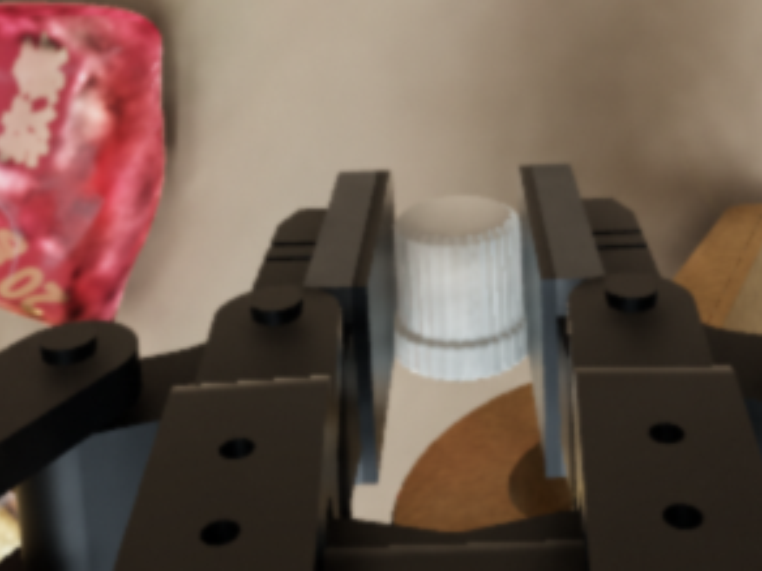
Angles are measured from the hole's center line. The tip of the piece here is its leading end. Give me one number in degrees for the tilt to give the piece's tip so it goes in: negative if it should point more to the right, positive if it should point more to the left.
-12°
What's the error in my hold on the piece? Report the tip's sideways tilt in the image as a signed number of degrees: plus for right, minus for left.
-12°
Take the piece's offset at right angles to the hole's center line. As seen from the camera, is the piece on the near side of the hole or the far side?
near
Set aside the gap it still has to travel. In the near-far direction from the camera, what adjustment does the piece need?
Move it farther from the camera.
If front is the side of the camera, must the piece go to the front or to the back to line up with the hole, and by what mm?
To the back, 3.0 mm.
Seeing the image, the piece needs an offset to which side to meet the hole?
The right
